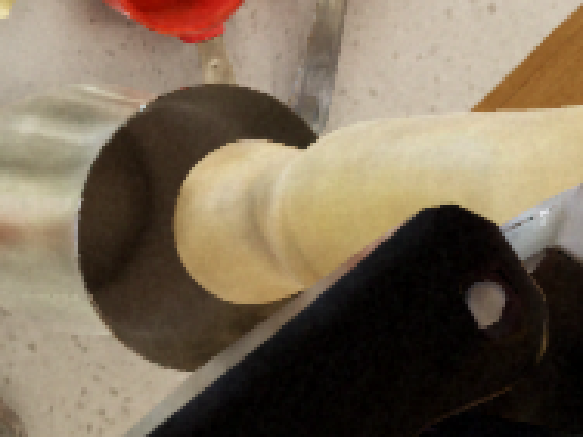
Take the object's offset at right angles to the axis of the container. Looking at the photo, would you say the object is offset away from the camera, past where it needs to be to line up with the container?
No
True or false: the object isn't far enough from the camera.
True
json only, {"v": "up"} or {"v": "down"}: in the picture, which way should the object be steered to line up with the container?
{"v": "down"}
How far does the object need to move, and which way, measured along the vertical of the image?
2.9 mm toward the bottom
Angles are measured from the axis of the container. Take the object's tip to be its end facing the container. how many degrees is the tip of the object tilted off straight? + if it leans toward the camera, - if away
-10°
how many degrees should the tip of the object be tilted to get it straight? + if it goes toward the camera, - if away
+10°
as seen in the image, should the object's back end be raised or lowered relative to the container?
it should be lowered.
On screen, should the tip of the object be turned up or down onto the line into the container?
up
